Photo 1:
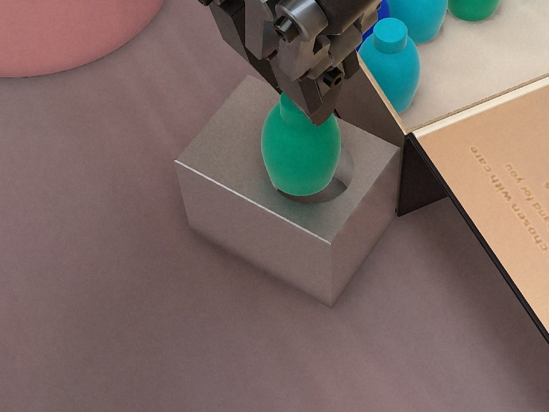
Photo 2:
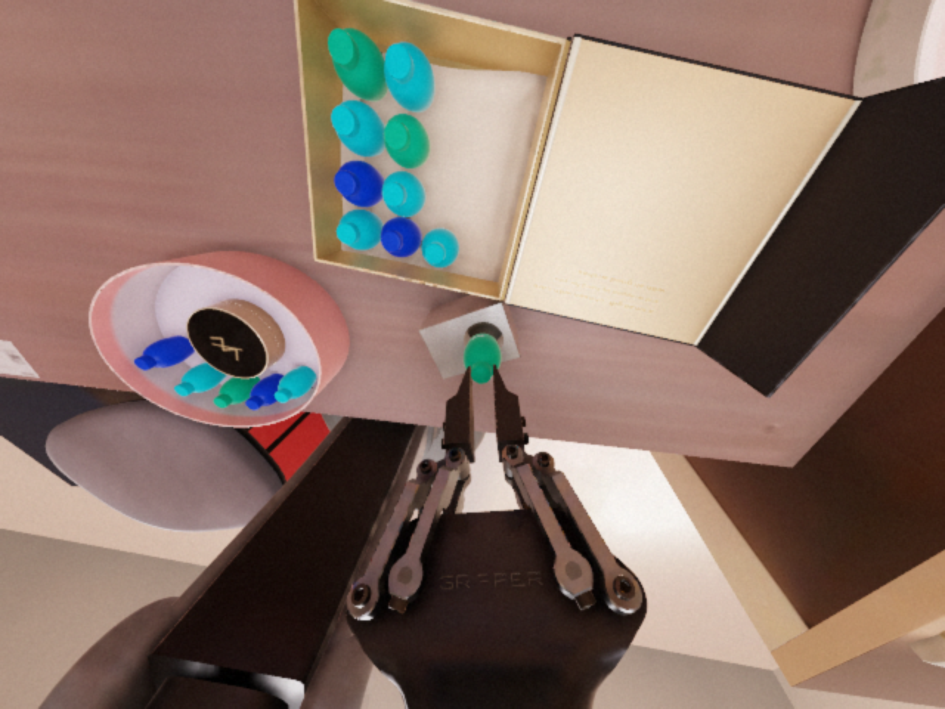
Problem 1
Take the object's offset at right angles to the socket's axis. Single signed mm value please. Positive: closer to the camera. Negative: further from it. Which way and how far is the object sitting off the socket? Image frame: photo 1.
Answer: 2.1

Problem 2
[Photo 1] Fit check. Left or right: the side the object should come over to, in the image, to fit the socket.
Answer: Right

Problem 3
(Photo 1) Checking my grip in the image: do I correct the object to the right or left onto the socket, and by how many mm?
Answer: Right, 3.6 mm

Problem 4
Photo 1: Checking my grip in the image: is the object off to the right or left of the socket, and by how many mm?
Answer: Left, 3.6 mm
